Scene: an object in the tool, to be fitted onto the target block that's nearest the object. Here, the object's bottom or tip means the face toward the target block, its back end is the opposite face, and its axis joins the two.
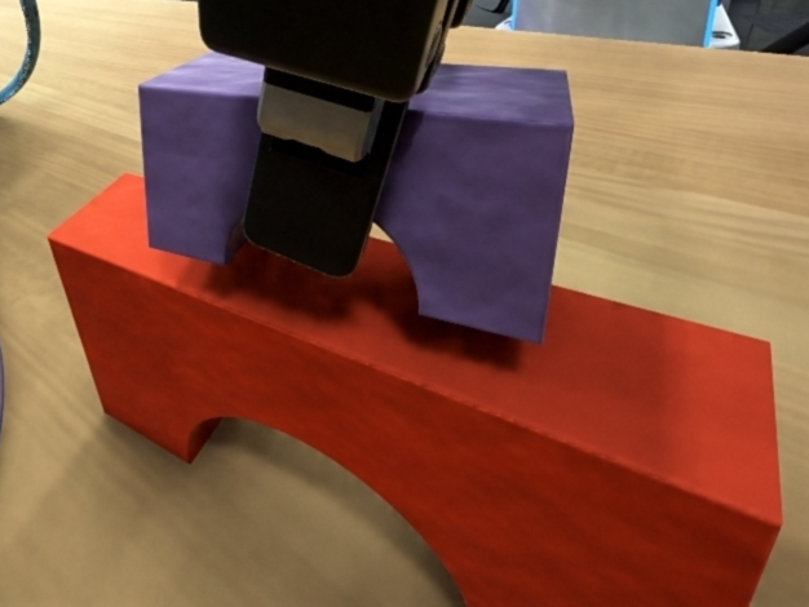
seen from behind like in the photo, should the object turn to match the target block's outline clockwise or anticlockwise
clockwise
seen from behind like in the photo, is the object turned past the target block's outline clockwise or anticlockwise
anticlockwise
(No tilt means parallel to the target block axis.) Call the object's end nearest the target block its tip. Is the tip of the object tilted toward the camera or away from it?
toward
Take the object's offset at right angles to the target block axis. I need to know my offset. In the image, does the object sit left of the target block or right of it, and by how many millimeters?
Right of it, 4.7 mm
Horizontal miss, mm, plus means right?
4.7 mm
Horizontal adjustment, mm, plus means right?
-4.7 mm
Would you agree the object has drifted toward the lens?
Yes
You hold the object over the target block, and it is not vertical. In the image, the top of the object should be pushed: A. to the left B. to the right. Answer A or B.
A
